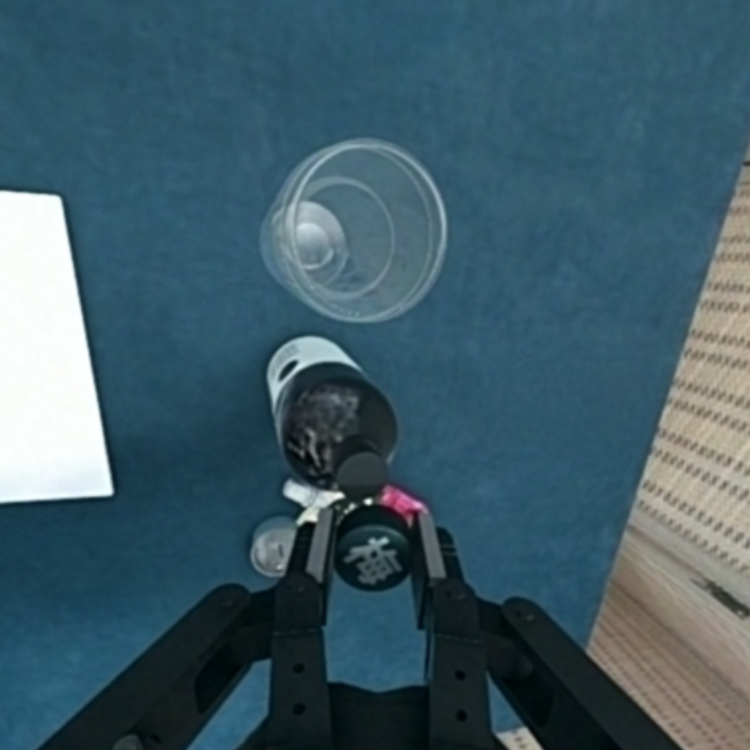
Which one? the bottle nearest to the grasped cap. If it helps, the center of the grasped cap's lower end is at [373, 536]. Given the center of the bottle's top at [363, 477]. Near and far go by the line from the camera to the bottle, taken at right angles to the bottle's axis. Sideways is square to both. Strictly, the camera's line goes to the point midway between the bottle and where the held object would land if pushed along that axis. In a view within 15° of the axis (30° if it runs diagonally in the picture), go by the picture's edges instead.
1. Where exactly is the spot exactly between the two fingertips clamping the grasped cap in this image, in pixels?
[373, 540]

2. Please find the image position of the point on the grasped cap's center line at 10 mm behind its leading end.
[373, 552]

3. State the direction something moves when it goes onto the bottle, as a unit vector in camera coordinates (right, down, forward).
[-0.27, -0.36, 0.90]

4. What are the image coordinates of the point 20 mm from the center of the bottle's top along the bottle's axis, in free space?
[375, 500]

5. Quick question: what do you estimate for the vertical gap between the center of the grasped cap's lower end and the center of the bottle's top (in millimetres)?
28.0

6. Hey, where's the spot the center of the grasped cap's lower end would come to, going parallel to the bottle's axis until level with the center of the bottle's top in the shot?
[356, 500]

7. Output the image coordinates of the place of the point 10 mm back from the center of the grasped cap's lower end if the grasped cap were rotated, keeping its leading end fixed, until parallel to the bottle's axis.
[380, 551]

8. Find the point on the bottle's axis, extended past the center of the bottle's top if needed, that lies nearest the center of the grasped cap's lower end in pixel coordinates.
[381, 510]

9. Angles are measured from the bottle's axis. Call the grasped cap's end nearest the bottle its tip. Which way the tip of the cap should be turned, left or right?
It should be turned to the left.

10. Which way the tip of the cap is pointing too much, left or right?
It points too much to the right.

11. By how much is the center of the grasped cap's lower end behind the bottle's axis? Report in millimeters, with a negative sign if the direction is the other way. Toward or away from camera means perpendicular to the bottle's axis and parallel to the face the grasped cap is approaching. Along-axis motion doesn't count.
9.1

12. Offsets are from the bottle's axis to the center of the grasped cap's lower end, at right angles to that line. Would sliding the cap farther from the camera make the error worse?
Yes

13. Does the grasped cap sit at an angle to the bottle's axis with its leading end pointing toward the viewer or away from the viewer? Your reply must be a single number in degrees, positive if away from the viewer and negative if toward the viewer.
6
